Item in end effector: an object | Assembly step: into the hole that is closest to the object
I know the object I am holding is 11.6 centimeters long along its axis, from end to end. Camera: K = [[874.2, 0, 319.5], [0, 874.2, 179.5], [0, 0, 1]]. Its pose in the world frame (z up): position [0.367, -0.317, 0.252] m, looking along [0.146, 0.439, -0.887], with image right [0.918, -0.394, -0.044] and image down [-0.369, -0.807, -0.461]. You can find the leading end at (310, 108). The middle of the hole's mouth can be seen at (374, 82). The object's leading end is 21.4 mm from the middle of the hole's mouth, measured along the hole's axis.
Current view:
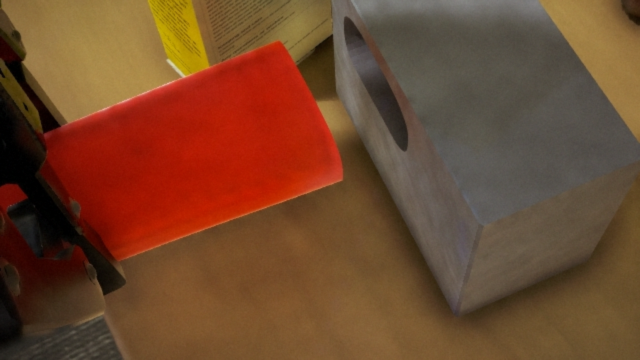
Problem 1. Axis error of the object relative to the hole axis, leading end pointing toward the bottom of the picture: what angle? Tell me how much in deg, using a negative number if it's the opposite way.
0

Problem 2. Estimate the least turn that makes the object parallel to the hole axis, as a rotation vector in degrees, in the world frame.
[0, 0, 0]

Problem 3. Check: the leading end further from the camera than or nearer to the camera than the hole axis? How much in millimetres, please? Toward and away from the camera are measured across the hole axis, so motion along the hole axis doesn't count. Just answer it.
Nearer, 10.3 mm

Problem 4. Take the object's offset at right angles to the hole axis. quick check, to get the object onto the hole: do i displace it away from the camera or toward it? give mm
away from the camera, 10.3 mm

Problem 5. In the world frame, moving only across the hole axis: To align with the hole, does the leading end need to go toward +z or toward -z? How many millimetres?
-z, 8.6 mm

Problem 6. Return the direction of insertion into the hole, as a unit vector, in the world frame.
[1.00, 0.00, 0.00]
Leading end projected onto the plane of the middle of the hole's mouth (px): (383, 80)
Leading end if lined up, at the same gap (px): (304, 109)
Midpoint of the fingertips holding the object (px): (63, 222)
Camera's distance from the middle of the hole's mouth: 24.7 cm
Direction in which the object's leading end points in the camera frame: [0.92, -0.37, 0.15]
